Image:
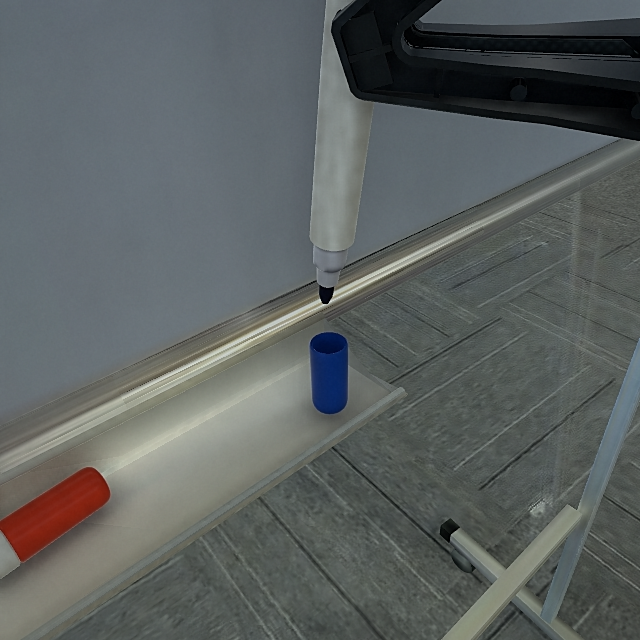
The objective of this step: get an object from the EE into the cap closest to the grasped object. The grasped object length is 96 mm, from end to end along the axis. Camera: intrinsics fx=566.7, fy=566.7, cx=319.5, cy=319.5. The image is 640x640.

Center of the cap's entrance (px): (328, 343)
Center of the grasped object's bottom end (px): (325, 303)
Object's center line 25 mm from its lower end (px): (333, 221)
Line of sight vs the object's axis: 50 deg
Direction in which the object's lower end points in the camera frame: [-0.08, 0.75, 0.66]
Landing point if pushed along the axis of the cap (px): (325, 339)
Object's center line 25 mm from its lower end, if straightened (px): (324, 216)
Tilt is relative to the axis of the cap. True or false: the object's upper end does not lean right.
false
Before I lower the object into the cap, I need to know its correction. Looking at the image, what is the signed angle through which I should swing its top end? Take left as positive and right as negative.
5°
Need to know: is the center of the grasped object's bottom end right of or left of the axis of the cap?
Left
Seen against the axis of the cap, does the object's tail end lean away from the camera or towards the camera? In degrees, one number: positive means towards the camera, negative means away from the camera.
+6
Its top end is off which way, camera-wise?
Toward the camera.
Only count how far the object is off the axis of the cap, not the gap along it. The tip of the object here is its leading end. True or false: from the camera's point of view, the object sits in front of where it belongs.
False
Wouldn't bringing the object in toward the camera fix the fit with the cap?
Yes
